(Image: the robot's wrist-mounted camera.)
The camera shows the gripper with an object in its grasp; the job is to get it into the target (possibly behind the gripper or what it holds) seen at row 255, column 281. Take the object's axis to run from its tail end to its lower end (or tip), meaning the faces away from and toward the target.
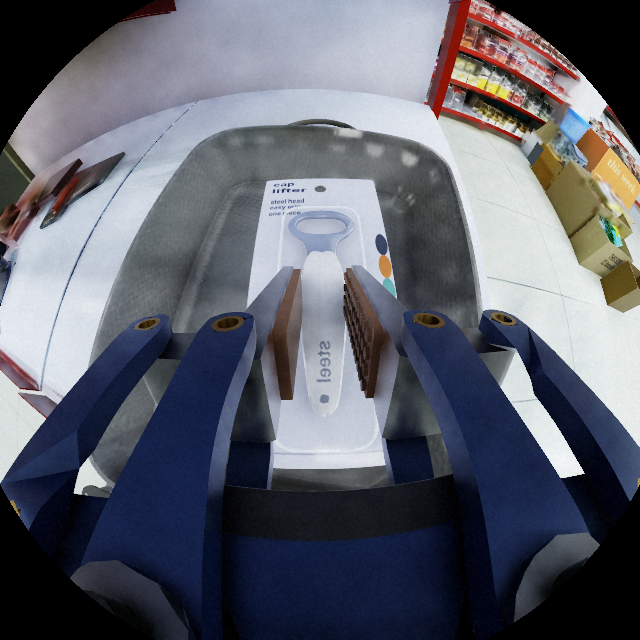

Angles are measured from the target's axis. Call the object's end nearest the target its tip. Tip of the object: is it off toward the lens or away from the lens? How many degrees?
Toward the lens, 2°
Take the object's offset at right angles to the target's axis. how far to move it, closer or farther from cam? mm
farther, 26.6 mm
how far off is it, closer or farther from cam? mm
closer, 26.6 mm
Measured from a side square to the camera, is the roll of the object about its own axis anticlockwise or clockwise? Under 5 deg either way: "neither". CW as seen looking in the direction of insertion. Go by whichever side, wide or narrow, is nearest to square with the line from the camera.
neither
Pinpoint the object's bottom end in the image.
[322, 285]
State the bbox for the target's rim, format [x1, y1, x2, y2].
[80, 132, 452, 548]
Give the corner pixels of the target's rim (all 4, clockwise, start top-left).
[210, 132], [440, 148], [452, 548], [80, 459]
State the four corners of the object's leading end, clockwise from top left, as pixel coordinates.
[266, 181], [373, 181], [408, 461], [240, 464]
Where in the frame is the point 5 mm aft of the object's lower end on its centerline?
[322, 280]
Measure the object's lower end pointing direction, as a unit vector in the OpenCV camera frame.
[0.00, 0.35, 0.94]
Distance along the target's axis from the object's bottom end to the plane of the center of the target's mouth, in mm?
9.3 mm
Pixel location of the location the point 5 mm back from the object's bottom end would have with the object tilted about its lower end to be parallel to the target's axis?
[322, 281]
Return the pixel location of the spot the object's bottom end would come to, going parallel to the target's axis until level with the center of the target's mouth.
[322, 294]
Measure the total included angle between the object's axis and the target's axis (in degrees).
2 deg
